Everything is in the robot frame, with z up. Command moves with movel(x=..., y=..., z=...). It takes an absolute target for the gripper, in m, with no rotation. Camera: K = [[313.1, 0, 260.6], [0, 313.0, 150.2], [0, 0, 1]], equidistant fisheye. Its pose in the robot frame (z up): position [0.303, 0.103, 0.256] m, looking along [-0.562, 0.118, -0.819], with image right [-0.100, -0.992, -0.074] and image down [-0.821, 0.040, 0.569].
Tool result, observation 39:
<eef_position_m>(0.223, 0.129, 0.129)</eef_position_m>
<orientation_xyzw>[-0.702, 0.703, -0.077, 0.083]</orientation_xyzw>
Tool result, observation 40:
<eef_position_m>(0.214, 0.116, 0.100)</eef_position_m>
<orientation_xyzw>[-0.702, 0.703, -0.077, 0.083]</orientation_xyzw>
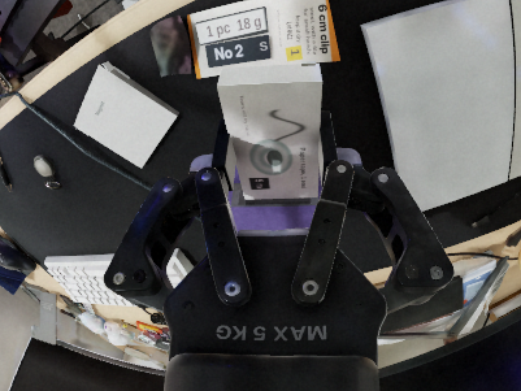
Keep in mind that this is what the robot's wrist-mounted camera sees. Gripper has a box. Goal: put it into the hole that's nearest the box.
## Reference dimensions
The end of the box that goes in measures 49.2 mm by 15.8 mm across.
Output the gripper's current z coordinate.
0.100

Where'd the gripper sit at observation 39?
(0.223, 0.129, 0.129)
